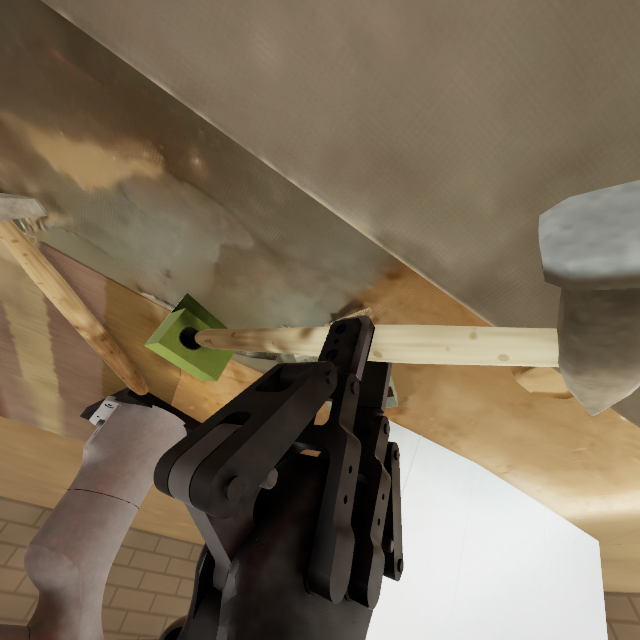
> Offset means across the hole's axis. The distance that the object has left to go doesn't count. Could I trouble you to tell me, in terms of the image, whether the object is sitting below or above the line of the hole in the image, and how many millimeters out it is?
Below, 2 mm
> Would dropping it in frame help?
No
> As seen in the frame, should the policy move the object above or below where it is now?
Above
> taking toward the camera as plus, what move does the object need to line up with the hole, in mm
+6 mm
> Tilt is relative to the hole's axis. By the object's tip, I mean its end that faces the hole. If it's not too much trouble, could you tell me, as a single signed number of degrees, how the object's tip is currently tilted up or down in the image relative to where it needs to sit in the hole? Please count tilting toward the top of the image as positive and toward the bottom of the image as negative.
+5°
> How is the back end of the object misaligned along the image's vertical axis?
Tilted down
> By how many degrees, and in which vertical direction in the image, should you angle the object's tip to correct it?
5° down
